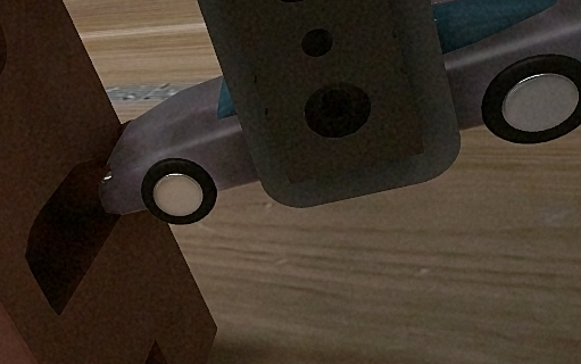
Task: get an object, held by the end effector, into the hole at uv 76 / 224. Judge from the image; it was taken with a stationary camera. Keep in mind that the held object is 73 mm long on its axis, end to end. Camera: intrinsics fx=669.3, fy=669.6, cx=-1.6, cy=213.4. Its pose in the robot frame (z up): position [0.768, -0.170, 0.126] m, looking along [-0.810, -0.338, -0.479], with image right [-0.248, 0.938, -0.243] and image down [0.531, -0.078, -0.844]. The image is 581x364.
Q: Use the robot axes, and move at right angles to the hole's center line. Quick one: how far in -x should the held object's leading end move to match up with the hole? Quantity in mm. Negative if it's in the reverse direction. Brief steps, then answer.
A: Move down in the image ≈ 7.7 mm, along [0.47, 0.14, -0.87]
Move away from the camera ≈ -11.2 mm, along [-0.86, 0.32, -0.41]
x: 7.7 × 0.47 + -11.2 × -0.86 = 13.3 mm
So: -13.3

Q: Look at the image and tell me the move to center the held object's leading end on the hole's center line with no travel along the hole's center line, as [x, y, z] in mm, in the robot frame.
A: [13.2, -2.5, -2.2]

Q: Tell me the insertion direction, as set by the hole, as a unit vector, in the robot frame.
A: [-0.22, -0.94, -0.27]

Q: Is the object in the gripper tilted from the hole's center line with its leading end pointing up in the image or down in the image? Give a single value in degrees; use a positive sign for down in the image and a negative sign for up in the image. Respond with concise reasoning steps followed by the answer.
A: Leading end at [107, 170]
50 mm back along its center line: [441, 71]
If it were straight, that would be at [444, 83]
The difference has a component of 15.0 px up in the image
At about 7.56 px/mm, that's 15.0 / 7.56 = 2.0 mm
Its rear end leans asin(2.0 / 50) = 2° that way, so its leading end points down in the image
So: 2

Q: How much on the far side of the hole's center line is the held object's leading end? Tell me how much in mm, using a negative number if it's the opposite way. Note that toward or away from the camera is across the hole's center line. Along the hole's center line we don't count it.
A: 11.2

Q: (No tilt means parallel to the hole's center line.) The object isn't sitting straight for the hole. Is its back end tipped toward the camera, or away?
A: Away

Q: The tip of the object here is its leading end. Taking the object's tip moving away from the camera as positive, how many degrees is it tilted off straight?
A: -9°

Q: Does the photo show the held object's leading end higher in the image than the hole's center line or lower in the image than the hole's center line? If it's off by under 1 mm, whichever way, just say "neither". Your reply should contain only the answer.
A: higher

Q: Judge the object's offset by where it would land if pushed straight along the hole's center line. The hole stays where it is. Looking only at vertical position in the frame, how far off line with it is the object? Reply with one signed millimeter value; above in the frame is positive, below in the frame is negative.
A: +7.7 mm

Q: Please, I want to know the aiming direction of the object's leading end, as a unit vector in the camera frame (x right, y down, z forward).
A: [-0.83, 0.24, 0.50]

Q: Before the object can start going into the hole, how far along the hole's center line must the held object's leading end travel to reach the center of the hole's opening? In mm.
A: 1.7 mm

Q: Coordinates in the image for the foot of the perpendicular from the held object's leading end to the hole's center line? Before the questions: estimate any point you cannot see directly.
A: [84, 222]

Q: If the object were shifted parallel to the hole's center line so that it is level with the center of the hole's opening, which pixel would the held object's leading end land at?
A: [99, 172]
